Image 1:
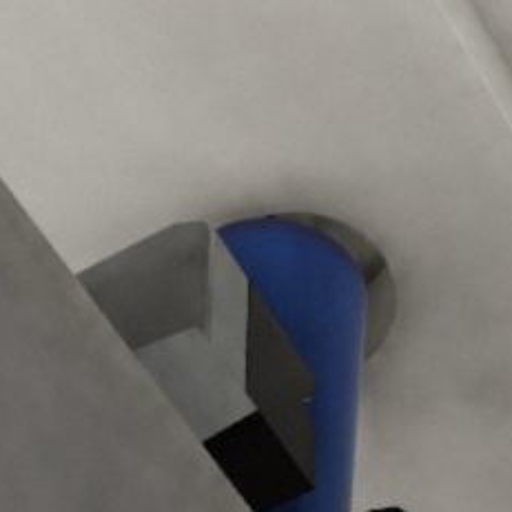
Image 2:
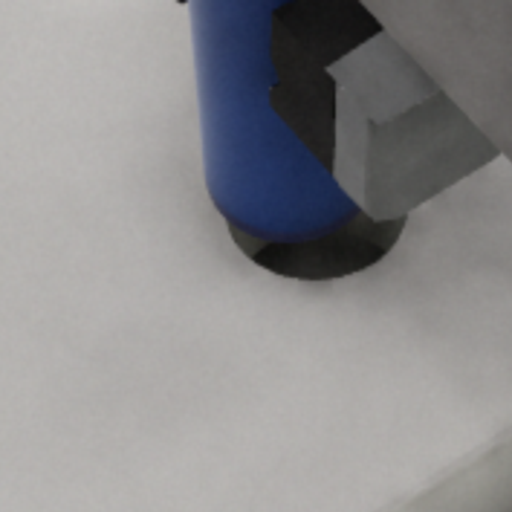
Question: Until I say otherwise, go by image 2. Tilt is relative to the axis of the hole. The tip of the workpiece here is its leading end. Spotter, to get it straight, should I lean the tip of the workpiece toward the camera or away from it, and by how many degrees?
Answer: Toward the camera, 8°
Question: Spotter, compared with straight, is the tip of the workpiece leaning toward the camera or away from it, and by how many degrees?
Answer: Away from the camera, 8°
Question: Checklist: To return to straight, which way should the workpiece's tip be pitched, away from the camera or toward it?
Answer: The tip should be pitched 8° toward the camera.
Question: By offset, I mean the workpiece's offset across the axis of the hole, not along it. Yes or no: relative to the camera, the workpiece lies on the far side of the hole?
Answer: Yes
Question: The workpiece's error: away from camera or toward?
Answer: Away from the camera.
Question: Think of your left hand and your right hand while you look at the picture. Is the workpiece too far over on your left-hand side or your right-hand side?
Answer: It's too far over on the left-hand side.
